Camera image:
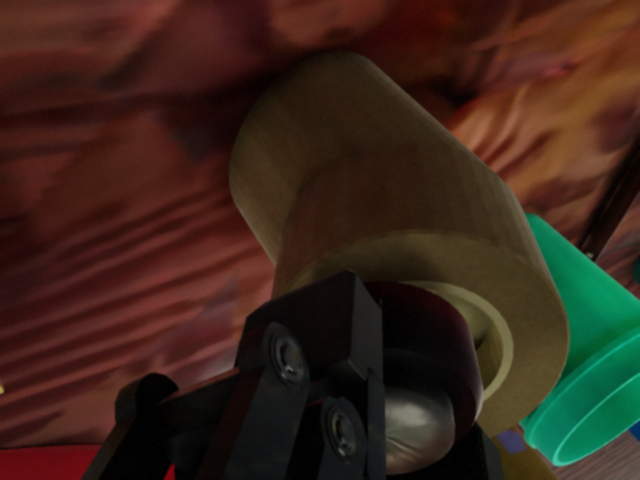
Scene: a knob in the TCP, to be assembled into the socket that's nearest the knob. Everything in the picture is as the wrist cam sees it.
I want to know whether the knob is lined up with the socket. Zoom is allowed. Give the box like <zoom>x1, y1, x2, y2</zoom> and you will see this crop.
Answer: <zoom>230, 90, 620, 480</zoom>
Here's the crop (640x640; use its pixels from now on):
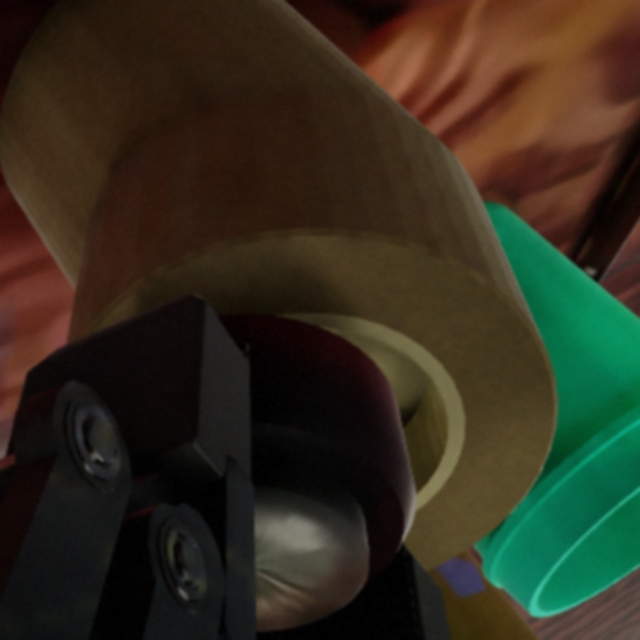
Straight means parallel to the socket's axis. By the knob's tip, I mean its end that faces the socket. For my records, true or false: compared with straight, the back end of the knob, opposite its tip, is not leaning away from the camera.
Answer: False
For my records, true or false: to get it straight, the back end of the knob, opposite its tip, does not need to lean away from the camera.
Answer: True
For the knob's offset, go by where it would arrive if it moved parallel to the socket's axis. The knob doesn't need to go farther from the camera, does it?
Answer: Yes, it does.
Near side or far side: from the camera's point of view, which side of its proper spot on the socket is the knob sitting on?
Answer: Near side
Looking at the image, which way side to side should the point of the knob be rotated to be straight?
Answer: Left
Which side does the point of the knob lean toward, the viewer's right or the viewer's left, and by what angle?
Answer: The viewer's right, 4°
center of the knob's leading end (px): x=251, y=419
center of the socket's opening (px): x=302, y=439
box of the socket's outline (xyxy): [159, 326, 448, 537]
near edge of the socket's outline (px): x=294, y=327
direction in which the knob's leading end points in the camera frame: [0.10, -0.62, 0.77]
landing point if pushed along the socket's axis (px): x=249, y=379
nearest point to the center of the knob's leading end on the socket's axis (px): x=306, y=481
